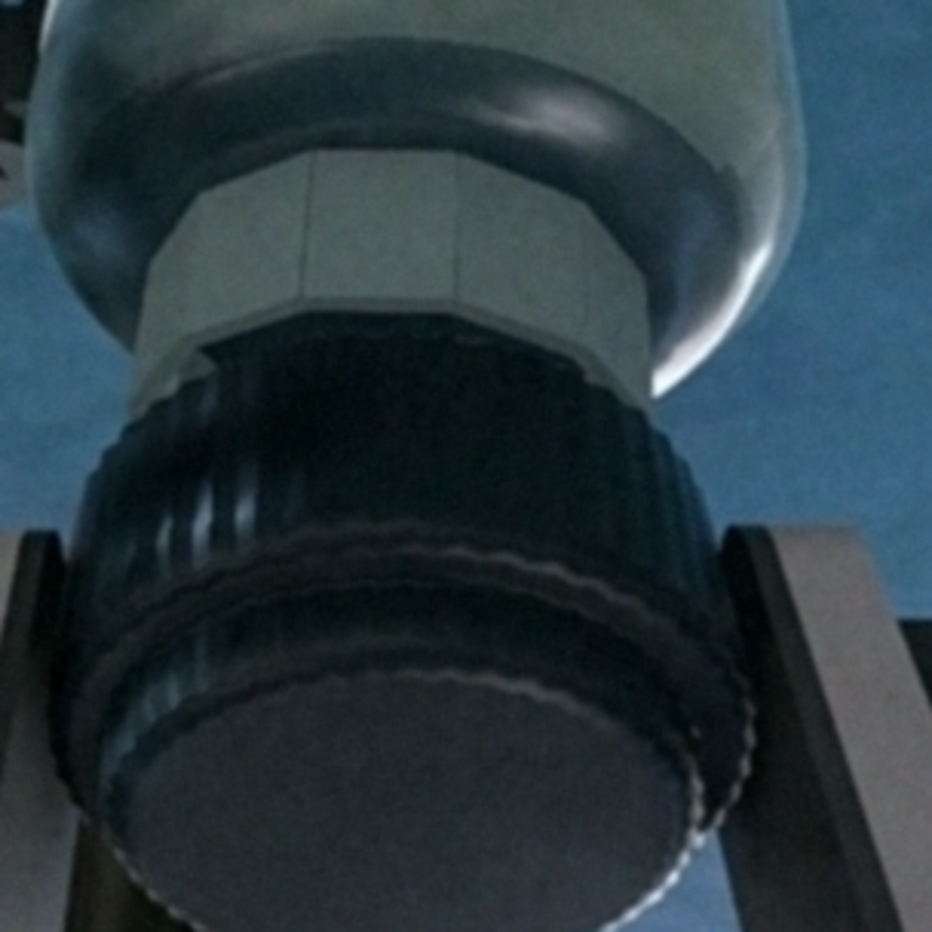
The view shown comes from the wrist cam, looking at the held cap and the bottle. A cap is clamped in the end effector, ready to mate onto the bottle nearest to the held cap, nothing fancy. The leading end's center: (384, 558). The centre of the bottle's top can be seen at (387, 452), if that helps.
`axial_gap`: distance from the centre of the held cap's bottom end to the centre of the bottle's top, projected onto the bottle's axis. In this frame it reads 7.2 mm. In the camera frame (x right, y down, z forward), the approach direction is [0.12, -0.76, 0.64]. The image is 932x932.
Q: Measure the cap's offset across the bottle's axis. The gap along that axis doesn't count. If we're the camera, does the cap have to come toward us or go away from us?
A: toward us

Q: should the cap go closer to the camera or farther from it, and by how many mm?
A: closer to the camera, 1.6 mm

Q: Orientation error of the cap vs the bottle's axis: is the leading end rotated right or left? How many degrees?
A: left, 4.9 degrees

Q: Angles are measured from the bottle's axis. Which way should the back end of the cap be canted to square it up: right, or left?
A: It should be canted left.

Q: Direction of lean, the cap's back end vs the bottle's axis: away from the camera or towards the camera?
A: towards

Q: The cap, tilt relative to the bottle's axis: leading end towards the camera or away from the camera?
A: away

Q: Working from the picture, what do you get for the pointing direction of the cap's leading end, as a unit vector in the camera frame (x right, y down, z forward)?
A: [0.05, -0.61, 0.79]

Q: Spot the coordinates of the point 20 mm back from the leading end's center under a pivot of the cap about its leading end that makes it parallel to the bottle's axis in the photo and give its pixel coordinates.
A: (369, 869)

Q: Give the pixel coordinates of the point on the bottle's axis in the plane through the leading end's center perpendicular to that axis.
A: (383, 547)
